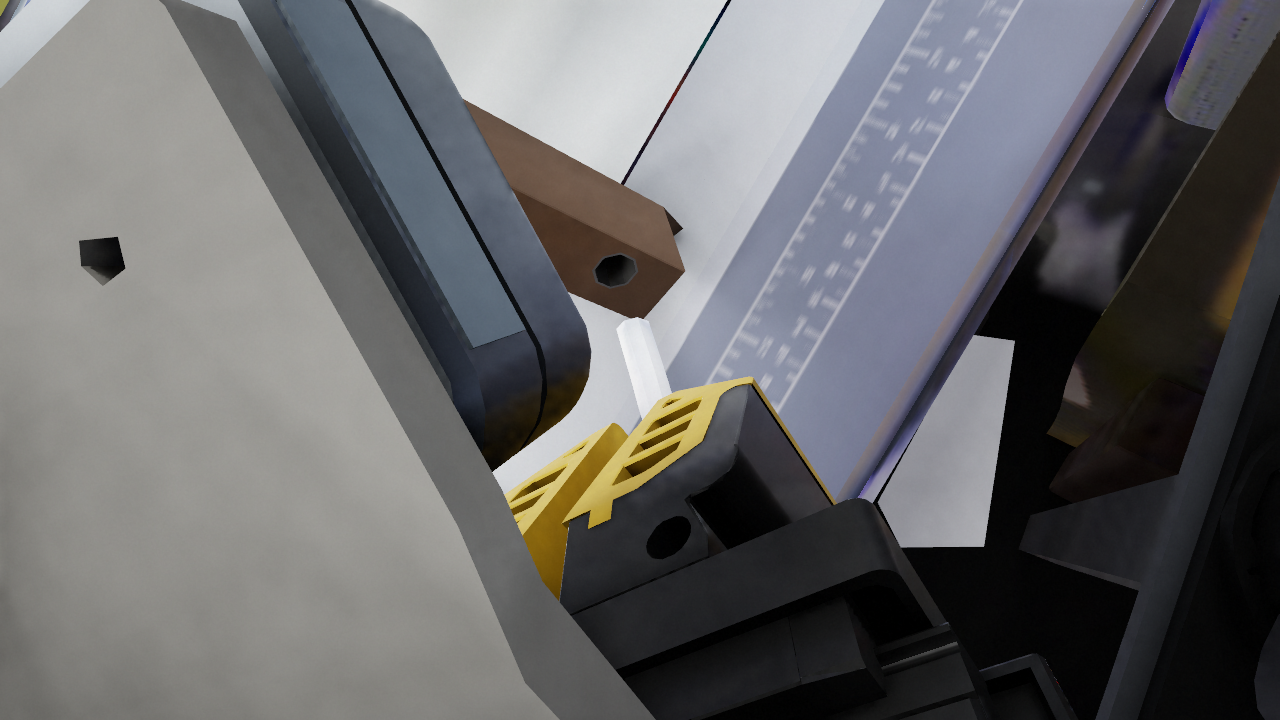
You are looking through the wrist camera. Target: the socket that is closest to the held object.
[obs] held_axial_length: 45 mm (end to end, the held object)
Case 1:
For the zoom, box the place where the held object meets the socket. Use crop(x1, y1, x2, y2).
crop(490, 110, 780, 400)
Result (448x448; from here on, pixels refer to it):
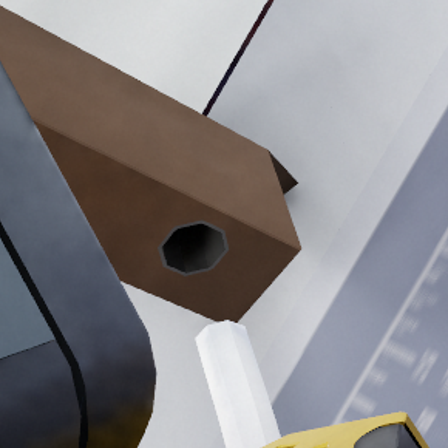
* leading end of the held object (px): [221, 338]
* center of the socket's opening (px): [193, 248]
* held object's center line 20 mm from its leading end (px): [248, 441]
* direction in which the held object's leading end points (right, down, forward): [-0.20, -0.78, 0.60]
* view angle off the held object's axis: 51 deg
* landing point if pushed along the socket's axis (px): [194, 224]
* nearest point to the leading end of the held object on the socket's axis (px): [220, 362]

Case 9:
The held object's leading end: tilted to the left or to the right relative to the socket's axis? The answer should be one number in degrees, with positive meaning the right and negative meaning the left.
-1

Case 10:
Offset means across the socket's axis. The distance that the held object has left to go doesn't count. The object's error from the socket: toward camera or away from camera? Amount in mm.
Toward camera, 5 mm.

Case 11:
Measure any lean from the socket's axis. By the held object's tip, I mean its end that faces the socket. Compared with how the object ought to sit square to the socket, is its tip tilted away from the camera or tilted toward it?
Toward it
